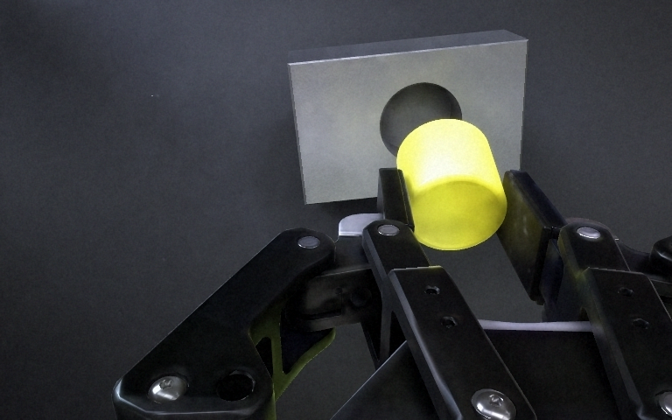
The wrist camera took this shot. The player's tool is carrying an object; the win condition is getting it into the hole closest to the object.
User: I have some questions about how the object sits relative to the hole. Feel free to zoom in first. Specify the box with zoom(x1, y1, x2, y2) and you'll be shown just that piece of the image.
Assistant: zoom(300, 40, 510, 250)
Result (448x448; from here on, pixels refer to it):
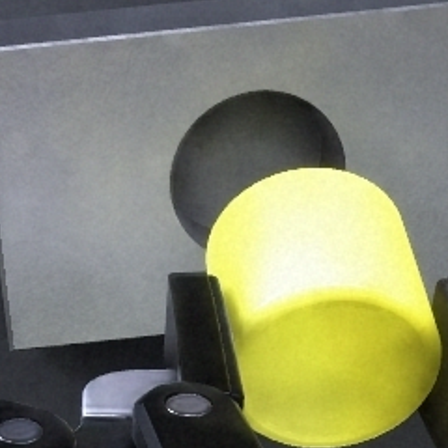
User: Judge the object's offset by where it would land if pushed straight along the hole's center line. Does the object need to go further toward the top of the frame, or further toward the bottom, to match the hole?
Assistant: Further toward the top
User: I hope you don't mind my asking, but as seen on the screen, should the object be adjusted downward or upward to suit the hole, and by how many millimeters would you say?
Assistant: Upward, 2 mm
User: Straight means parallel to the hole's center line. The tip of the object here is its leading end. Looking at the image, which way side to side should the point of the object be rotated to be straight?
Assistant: Left
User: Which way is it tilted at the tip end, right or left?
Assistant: right
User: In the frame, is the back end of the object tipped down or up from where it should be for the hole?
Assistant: down
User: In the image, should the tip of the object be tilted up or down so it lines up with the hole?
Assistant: down
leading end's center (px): [304, 252]
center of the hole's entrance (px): [257, 179]
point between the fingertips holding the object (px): [317, 335]
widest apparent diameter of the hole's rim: 182 px
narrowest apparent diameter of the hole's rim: 166 px
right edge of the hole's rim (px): [345, 177]
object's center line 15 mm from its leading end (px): [317, 311]
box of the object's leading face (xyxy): [206, 167, 404, 329]
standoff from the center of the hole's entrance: 34 mm
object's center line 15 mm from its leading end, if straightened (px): [328, 288]
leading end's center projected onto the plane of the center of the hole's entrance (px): [260, 187]
